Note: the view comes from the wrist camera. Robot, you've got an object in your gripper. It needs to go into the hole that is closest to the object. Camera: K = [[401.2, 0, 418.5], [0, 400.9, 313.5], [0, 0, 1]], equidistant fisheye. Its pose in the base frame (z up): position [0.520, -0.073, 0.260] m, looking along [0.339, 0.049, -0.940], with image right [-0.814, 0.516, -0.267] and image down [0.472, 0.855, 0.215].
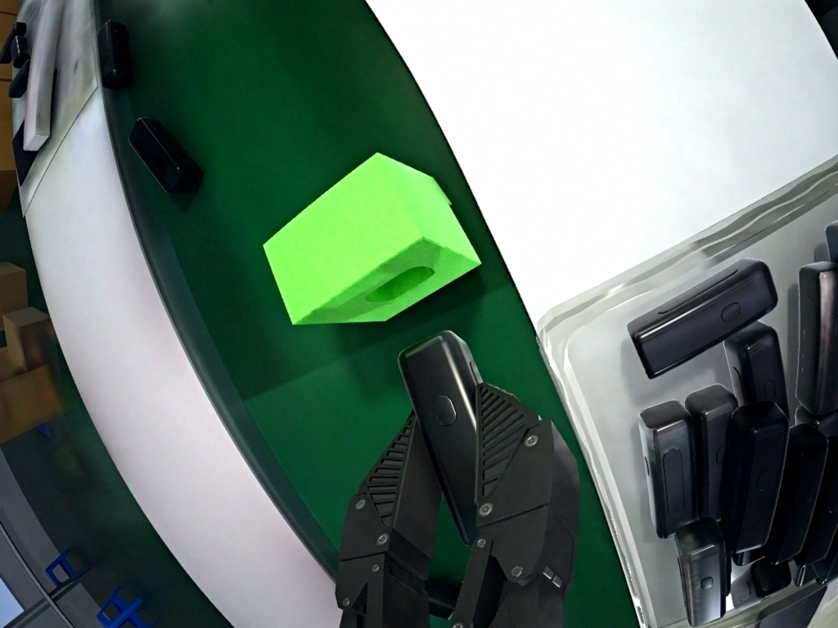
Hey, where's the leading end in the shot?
(430, 344)
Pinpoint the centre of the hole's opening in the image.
(401, 285)
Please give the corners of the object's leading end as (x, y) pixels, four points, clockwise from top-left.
(394, 350), (446, 325), (463, 339), (417, 361)
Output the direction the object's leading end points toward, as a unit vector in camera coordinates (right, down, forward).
[-0.32, -0.85, 0.42]
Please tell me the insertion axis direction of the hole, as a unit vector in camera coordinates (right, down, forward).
[-0.44, -0.88, 0.18]
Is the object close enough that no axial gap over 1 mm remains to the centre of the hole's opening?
no
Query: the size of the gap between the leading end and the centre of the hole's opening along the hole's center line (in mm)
34 mm
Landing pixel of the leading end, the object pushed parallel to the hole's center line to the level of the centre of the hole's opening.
(401, 285)
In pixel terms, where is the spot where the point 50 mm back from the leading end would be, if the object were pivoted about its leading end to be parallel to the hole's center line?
(474, 434)
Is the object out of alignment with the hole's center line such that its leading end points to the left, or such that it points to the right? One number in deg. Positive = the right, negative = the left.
5
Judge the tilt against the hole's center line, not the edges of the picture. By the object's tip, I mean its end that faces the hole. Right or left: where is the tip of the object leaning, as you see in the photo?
right
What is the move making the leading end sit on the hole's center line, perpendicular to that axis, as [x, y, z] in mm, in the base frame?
[0.0, -0.1, 0.2]
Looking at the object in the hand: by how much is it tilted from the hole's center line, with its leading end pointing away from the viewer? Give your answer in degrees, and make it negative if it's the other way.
14
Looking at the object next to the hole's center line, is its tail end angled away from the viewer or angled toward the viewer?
toward
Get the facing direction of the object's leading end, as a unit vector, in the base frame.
[0.00, -0.87, -0.49]
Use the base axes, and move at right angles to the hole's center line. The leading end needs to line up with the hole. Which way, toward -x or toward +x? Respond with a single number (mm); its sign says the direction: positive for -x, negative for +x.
0
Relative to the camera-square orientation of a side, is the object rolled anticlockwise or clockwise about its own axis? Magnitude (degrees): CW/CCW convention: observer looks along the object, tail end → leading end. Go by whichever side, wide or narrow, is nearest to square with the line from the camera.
anticlockwise, 15 deg
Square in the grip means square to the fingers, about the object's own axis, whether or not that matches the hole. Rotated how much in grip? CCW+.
-7°
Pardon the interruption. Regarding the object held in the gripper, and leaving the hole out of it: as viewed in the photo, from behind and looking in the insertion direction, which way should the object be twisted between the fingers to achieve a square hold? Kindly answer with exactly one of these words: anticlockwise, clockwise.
anticlockwise
